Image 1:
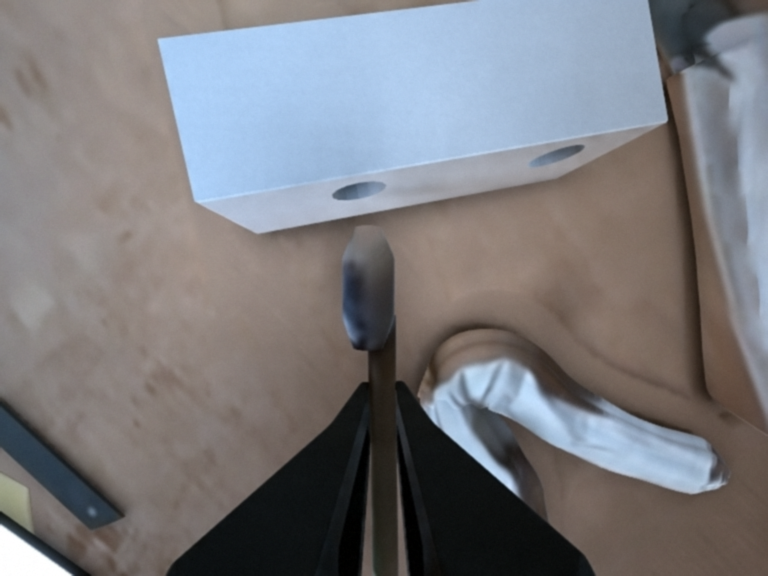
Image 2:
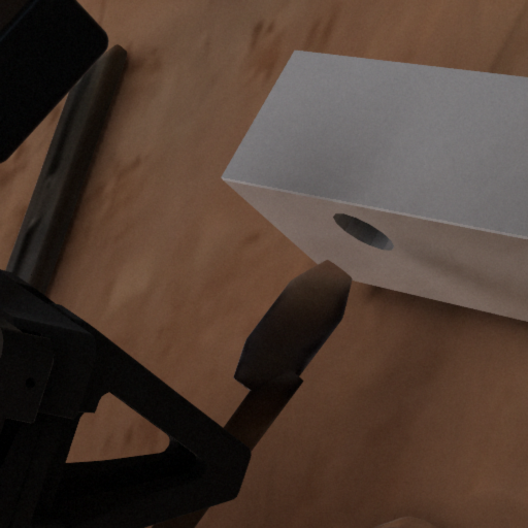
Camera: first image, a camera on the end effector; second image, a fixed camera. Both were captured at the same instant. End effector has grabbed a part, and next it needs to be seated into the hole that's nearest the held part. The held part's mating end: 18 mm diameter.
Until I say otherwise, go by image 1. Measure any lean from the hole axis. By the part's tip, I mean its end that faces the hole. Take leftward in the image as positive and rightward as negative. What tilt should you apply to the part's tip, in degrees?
11°
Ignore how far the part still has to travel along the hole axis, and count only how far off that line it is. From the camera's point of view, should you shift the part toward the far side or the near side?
The far side
